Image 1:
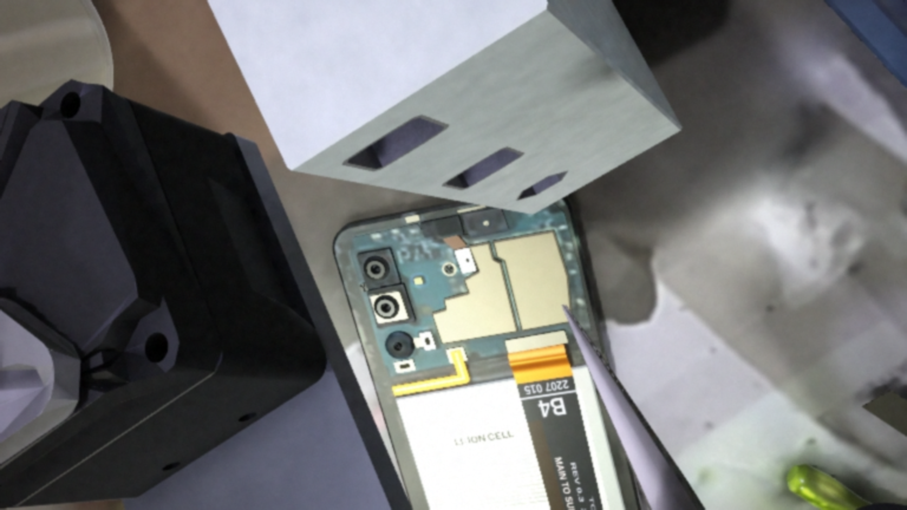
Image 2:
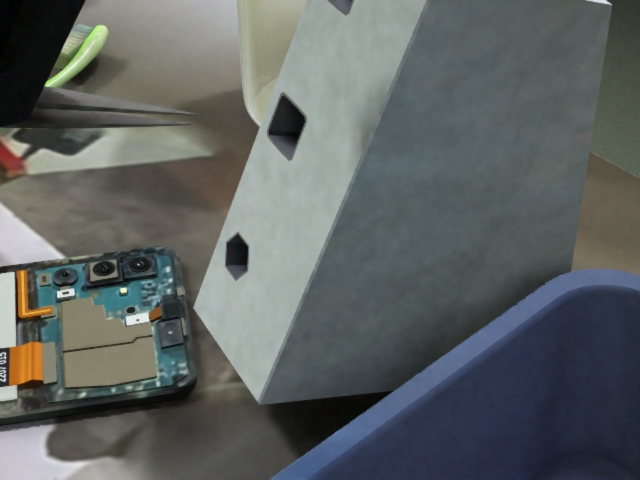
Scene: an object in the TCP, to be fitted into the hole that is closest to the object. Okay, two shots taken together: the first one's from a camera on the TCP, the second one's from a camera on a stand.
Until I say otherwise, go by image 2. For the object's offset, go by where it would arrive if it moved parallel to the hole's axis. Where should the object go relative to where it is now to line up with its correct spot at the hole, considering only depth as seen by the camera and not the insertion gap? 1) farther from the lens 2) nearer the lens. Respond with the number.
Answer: 1

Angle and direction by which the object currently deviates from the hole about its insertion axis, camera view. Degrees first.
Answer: 6° clockwise

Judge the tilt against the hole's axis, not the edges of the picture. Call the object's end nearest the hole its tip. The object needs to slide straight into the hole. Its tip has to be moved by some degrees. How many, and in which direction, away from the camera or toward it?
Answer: 3 degrees, toward the camera.
